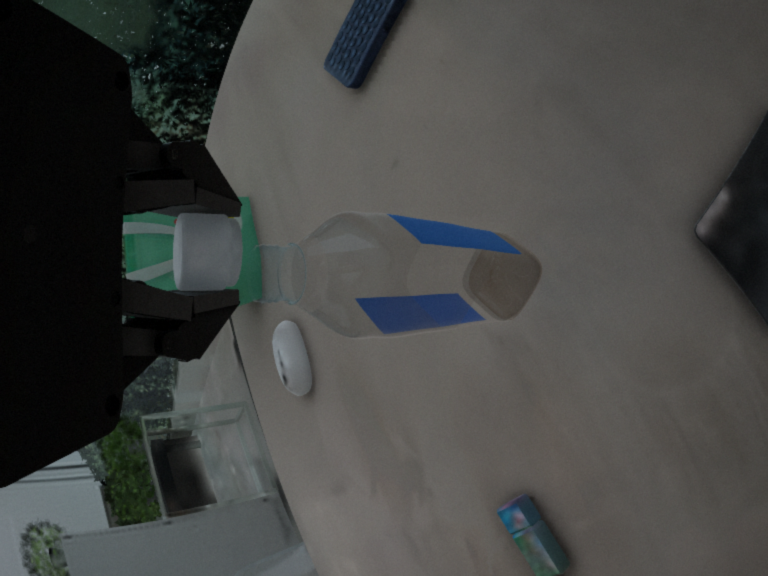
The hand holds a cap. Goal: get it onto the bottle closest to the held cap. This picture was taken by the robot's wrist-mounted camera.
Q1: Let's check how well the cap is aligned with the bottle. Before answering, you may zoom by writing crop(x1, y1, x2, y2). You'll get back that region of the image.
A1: crop(150, 160, 330, 340)
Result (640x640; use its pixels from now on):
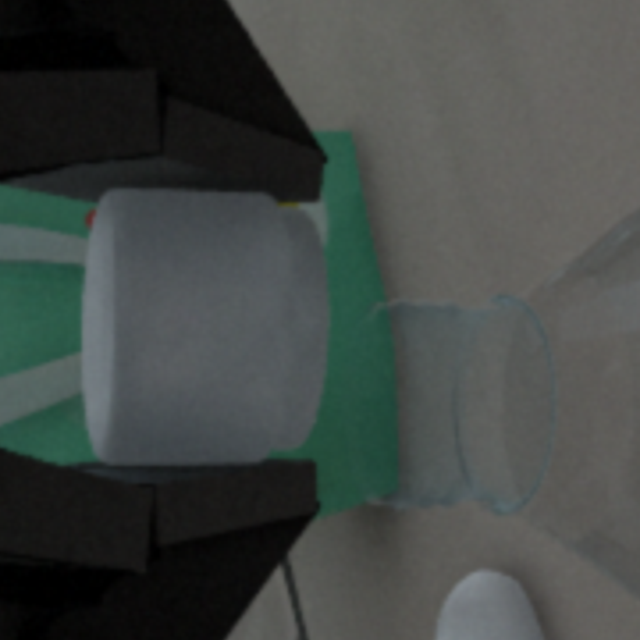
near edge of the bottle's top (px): [428, 407]
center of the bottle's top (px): [387, 404]
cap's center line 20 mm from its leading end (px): [133, 326]
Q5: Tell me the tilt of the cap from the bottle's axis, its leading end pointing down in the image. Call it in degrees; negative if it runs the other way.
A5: 0
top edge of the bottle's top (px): [390, 297]
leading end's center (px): [294, 328]
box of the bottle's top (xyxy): [352, 297, 428, 509]
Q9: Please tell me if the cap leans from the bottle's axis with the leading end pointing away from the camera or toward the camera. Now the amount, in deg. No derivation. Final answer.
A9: toward, 1 deg
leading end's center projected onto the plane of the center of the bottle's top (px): [394, 331]
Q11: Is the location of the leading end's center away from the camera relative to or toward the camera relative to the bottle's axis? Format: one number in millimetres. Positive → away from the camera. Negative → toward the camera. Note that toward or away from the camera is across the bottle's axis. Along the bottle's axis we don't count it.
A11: -1.9
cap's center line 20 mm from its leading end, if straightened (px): [134, 324]
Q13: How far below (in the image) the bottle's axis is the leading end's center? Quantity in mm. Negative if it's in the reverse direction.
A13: -9.2
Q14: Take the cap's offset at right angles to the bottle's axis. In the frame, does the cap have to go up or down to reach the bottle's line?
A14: It has to go down in the frame.
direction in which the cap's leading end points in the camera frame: [0.78, -0.02, 0.63]
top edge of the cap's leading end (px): [298, 207]
